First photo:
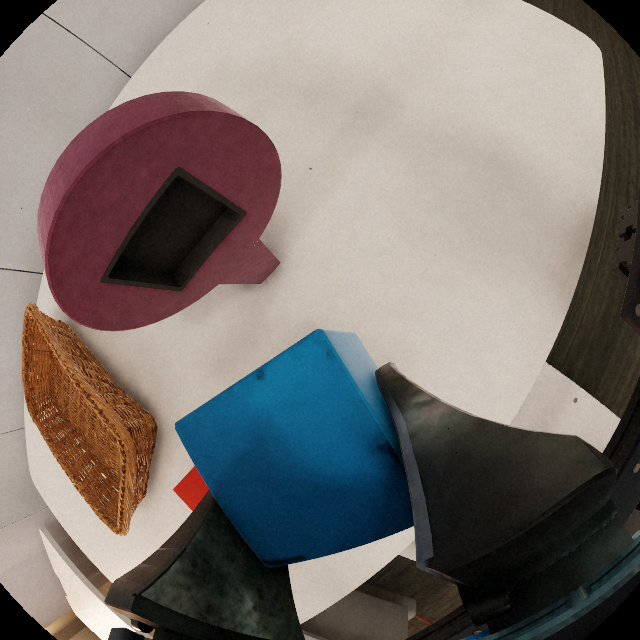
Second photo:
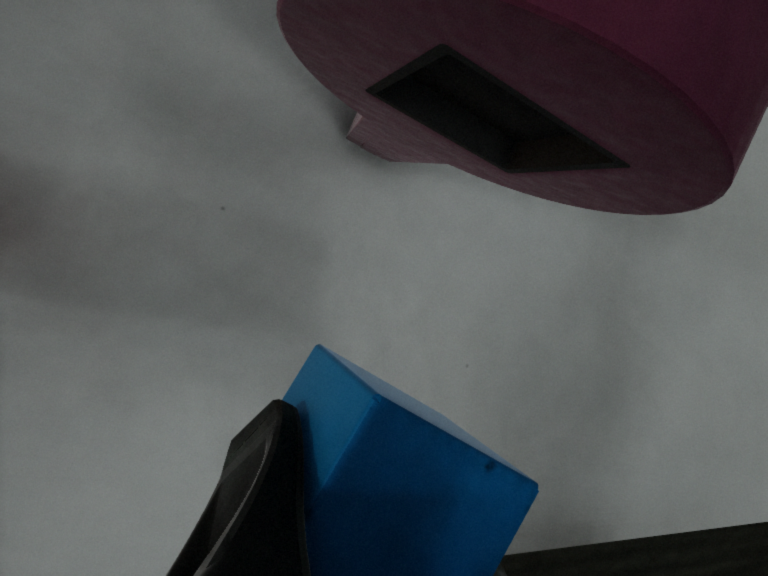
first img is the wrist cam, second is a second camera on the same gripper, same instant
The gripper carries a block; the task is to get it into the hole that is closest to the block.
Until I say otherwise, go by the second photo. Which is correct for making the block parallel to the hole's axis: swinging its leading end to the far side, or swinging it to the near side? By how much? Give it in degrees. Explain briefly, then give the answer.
If it were straight, the block would be seen about 102° from end-on
It's seen about 93° from end-on
Its back end leans 102 - 93 = 9° to the near side, so its leading end points to the far side
=> Near side, 9°
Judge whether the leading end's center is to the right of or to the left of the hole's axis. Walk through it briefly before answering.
Leading end at (418, 407), hole at (483, 124)
Gap along the axis ≈ 78.4 mm
Pushed straight in, it lands at (543, 128)
Its miss has a component of 55.7 px right
Scale that way ≈ 3.72 px/mm
Offset = 55.7 / 3.72 = 15.0 mm
=> Right
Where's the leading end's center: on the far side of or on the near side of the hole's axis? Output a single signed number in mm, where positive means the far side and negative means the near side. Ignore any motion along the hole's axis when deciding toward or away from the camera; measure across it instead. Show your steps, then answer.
The second photo: leading end at (418, 407), hole at (483, 124)
The first photo: leading end at (274, 373), hole at (178, 241)
Let g be the gap along the axis, d the offset away from the second photo's camera, and s the offset to the right in the second photo
s ≈ 15.0 mm
In the second photo it looks 69.8 mm out along the axis: 0.95 g + 0.31 d - 0.02 s = 69.8
In the first photo it looks -1.8 mm across the axis (right is positive): 0.77 d + 0.64 s = -1.8
Solving: g = 78.6 mm, d = -14.8 mm
=> -14.8
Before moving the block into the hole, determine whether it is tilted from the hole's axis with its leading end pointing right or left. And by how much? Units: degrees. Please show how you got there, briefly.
Leading end at (418, 407)
30 mm back along its center line: (358, 510)
If it were straight, that would be at (372, 510)
The difference has a component of 13.7 px left
At about 3.91 px/mm, that's 13.7 / 3.91 = 3.5 mm
Its back end leans asin(3.5 / 30) = 7° that way, so its leading end points right
=> Right, 7°
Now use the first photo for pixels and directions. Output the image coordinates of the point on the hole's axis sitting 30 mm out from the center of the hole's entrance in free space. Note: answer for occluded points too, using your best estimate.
(210, 285)
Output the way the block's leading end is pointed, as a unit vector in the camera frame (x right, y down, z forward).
[-0.52, -0.83, 0.19]
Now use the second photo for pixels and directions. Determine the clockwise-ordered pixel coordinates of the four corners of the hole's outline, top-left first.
(375, 93), (448, 53), (616, 162), (506, 169)
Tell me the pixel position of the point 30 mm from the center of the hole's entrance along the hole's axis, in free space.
(441, 221)
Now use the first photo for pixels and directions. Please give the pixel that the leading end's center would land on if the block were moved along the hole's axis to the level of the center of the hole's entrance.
(156, 219)
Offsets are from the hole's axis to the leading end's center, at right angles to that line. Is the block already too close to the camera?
Yes
